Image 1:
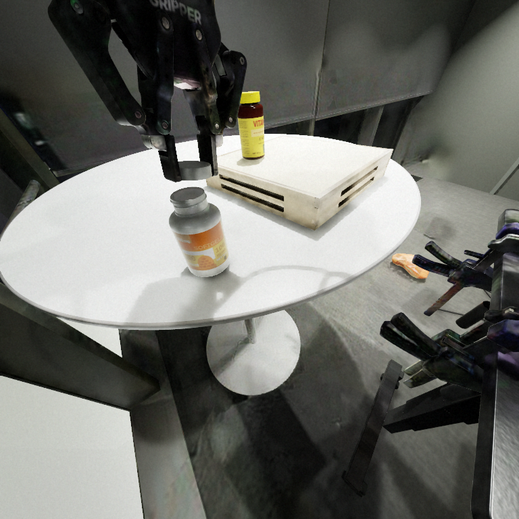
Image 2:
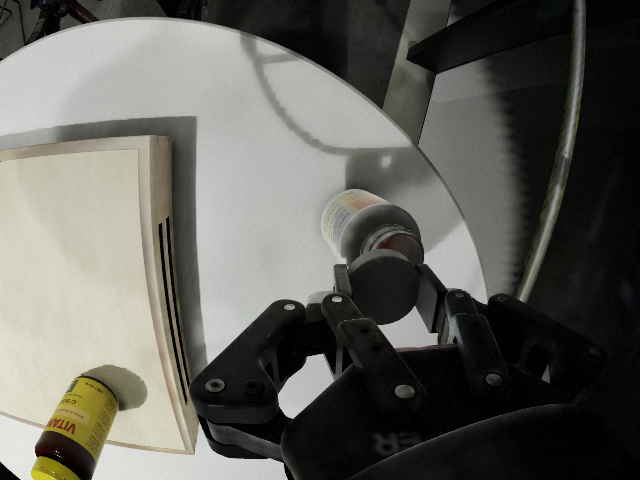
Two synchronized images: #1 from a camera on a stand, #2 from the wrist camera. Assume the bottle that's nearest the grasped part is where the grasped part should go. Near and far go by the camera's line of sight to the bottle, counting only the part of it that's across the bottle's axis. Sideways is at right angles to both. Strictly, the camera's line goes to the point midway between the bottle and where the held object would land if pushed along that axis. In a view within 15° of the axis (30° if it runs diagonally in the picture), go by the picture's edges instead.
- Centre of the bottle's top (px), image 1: (187, 193)
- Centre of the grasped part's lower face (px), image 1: (192, 175)
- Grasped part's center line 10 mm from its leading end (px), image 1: (190, 165)
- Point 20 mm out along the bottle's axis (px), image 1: (180, 173)
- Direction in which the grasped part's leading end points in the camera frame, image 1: [-0.04, 0.81, 0.59]
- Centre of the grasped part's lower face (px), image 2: (379, 283)
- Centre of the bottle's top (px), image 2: (398, 261)
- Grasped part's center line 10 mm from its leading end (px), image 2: (383, 291)
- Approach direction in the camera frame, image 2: [-0.18, -0.29, 0.94]
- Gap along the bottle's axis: 11.7 mm
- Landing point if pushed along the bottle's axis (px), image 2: (373, 275)
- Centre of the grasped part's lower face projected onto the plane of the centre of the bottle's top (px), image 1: (195, 186)

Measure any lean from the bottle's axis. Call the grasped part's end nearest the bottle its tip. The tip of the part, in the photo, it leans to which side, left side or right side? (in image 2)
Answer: right

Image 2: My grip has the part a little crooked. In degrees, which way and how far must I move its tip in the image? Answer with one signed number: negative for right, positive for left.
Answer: 7°

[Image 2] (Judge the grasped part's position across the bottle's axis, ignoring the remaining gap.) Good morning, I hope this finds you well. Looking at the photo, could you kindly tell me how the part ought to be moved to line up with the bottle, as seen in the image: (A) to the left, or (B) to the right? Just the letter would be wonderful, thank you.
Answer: B

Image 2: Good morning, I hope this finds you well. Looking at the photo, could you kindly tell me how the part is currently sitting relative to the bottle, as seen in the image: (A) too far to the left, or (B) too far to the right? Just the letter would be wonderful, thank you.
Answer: A

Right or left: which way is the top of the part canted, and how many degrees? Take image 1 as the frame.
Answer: Right, 8 degrees

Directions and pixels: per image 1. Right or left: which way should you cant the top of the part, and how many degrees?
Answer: Left, 8 degrees
